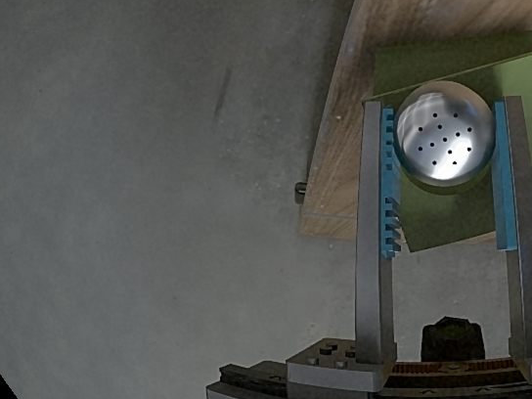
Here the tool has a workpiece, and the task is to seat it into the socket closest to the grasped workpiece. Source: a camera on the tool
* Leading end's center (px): (443, 127)
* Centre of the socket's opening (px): (445, 149)
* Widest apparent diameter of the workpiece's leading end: 94 px
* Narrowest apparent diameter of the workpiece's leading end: 91 px
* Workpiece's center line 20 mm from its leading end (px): (444, 138)
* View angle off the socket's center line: 13°
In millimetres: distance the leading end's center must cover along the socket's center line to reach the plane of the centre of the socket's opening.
Hard to tell from nearly end-on: roughly 6 to 22 mm. A side view would help.
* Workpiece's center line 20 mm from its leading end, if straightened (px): (444, 137)
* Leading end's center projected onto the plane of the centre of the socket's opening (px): (442, 122)
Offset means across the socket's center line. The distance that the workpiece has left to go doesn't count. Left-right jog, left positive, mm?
-1.2 mm
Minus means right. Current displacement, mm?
1.2 mm
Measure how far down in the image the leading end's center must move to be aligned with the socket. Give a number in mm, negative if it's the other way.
10.7
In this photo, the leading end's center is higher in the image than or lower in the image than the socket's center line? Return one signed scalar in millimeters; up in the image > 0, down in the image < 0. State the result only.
10.7
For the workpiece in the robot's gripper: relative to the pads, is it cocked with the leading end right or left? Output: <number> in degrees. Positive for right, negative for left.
-1
